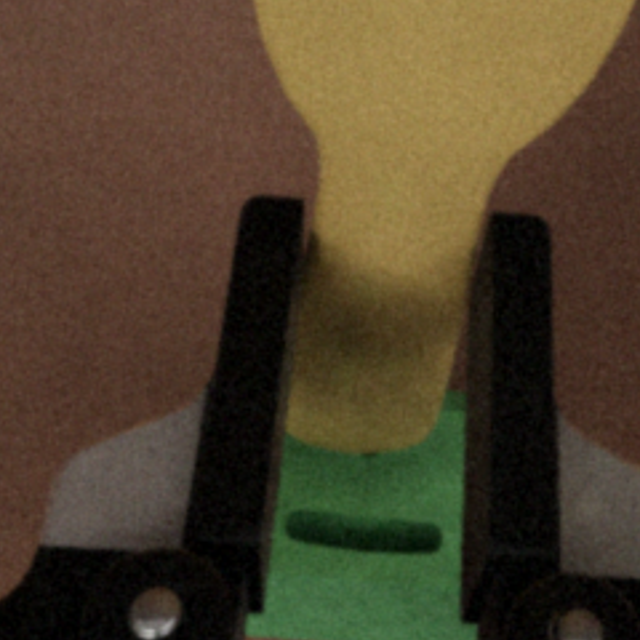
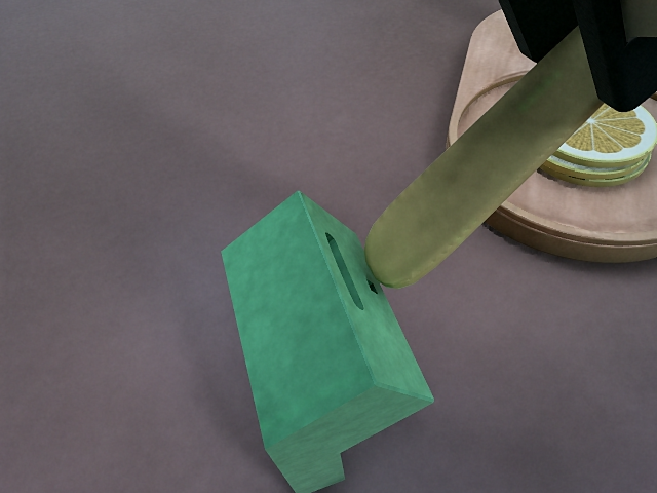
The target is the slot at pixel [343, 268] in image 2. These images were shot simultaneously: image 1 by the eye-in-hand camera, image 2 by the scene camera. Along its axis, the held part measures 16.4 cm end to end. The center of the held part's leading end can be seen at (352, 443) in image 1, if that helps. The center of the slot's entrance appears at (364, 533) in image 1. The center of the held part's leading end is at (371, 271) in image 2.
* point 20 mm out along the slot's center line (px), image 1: (384, 483)
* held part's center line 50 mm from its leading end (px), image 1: (374, 344)
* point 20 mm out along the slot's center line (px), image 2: (406, 224)
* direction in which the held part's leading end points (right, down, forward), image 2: [-0.63, 0.67, 0.39]
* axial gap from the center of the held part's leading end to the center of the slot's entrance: 2.2 mm
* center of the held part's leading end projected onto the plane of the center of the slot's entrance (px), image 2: (365, 276)
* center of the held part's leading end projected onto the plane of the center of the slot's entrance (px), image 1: (350, 449)
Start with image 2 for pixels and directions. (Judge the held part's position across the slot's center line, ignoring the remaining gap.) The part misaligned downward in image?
Yes
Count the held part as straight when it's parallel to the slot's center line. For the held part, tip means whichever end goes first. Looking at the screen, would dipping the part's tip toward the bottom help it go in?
No
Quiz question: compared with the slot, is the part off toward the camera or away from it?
Away from it
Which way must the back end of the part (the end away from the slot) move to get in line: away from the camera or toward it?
Away from the camera
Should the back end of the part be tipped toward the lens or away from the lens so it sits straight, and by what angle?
Away from the lens, 7°
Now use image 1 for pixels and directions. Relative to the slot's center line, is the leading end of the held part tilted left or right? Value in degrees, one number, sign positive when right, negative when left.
+1
